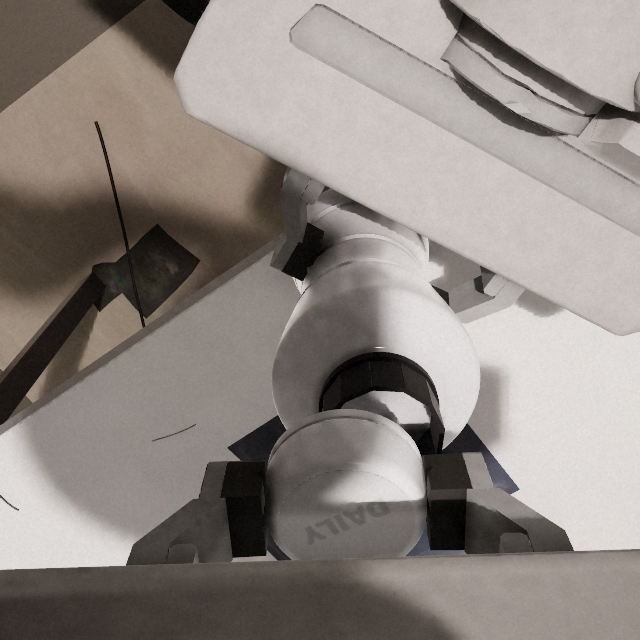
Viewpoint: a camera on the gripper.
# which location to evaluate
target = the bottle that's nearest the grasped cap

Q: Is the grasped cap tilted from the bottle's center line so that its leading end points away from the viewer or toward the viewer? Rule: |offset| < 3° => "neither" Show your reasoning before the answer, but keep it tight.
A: Leading end at x=344, y=471
10 mm back along its center line: x=345, y=498
If it were straight, that would be at x=345, y=495
The difference has a component of 2.4 px away from the viewer
At about 3.31 px/mm, that's 2.4 / 3.31 = 0.7 mm
Its rear end leans asin(0.7 / 10) = 4° that way, so its leading end points toward the viewer
Answer: Toward
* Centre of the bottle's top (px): x=382, y=439
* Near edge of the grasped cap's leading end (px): x=338, y=407
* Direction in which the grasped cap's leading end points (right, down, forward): [0.01, -0.47, 0.88]
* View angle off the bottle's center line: 34°
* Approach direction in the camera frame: [0.01, -0.41, 0.91]
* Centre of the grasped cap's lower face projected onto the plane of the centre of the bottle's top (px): x=343, y=440
